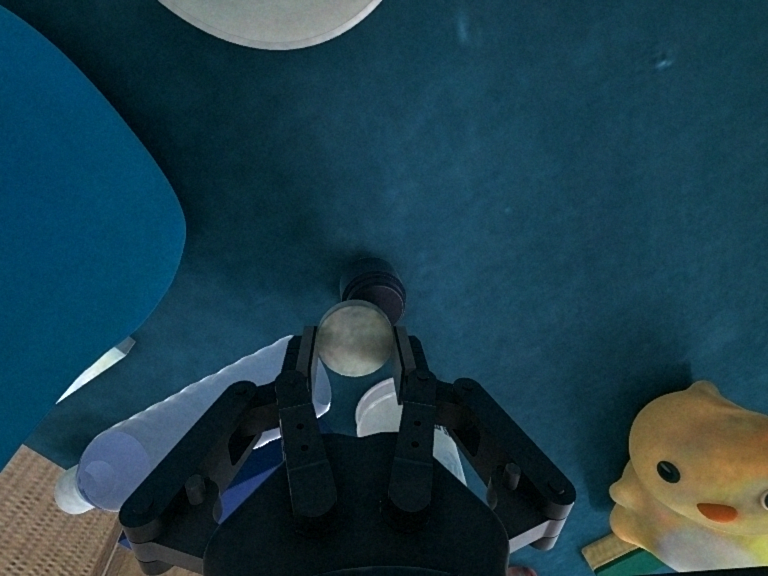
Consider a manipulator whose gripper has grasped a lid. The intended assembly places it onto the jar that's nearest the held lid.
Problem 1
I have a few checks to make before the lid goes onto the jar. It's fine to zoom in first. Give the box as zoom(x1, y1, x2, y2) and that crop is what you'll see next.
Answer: zoom(270, 260, 430, 420)
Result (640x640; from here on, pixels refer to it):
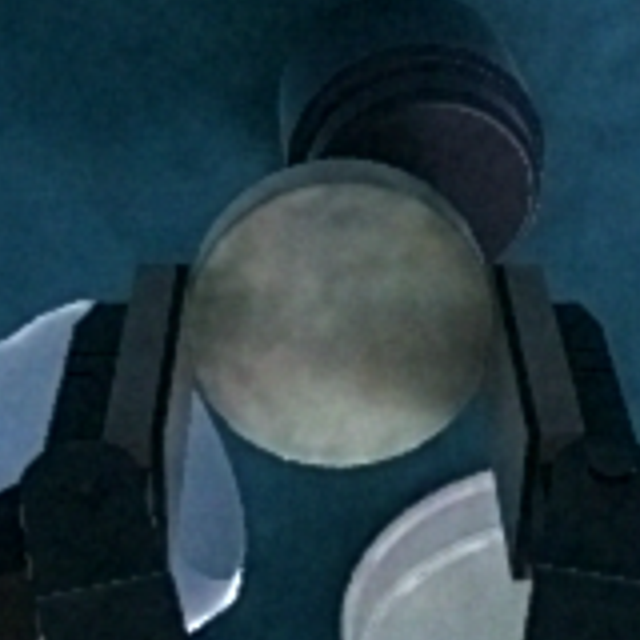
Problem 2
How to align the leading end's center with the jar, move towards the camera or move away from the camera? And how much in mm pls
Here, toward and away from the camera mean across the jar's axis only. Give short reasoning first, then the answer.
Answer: Leading end at [340, 297], jar at [428, 200]
Gap along the axis ≈ 18.8 mm
Pushed straight on, it lands at [327, 224]
Its miss has a component of 1.0 px away from the camera
Scale that way ≈ 5.79 px/mm
Offset = 1.0 / 5.79 = 0.2 mm
Final answer: 0.2 mm towards
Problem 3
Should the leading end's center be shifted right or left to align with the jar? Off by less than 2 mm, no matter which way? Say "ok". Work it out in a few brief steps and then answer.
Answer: Leading end at [340, 297], jar at [428, 200]
Gap along the axis ≈ 18.8 mm
Pushed straight on, it lands at [327, 224]
Its miss has a component of 103.1 px left
Scale that way ≈ 6.84 px/mm
Offset = 103.1 / 6.84 = 15.1 mm
Final answer: right
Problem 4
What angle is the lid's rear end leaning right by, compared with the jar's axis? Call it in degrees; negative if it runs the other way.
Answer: -2
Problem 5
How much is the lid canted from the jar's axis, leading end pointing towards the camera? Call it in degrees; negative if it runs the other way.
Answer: -12
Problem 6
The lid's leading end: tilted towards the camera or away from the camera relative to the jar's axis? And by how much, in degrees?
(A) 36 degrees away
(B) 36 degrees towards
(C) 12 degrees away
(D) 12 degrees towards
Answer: C
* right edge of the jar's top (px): [541, 174]
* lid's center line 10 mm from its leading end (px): [341, 328]
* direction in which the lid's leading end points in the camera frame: [-0.09, -0.27, 0.96]
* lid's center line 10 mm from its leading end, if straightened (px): [347, 341]
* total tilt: 12 degrees
